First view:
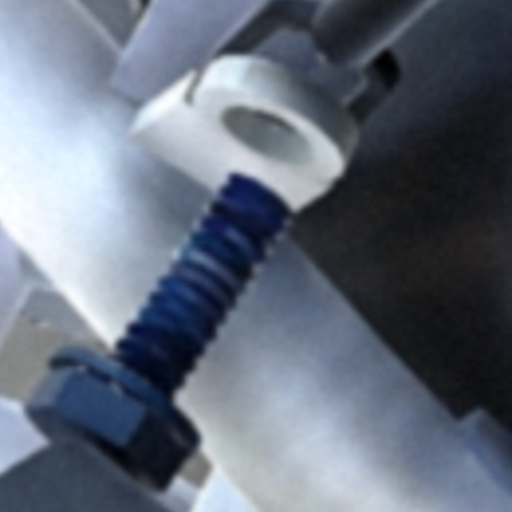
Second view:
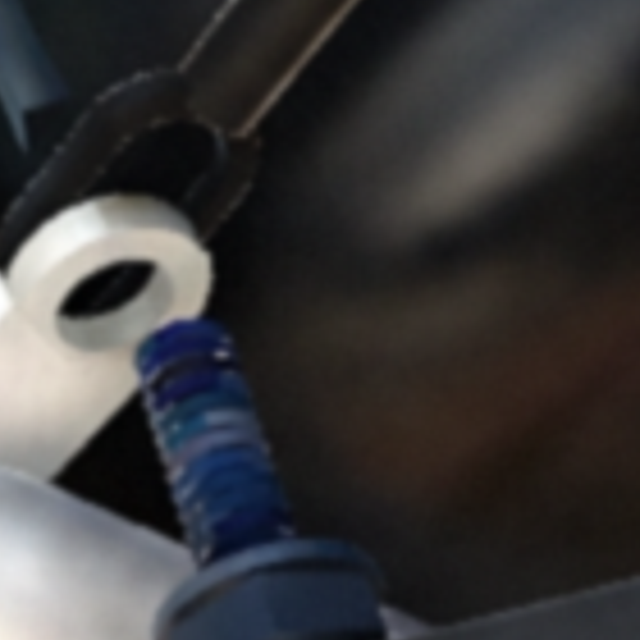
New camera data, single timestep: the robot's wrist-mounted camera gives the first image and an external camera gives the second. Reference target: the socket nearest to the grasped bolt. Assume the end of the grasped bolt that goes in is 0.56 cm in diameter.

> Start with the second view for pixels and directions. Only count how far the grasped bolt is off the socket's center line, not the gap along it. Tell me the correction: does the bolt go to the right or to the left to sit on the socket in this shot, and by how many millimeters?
To the left, 2.2 millimeters
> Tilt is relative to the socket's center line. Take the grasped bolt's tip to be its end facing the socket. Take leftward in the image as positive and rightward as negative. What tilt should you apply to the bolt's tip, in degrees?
7.7°
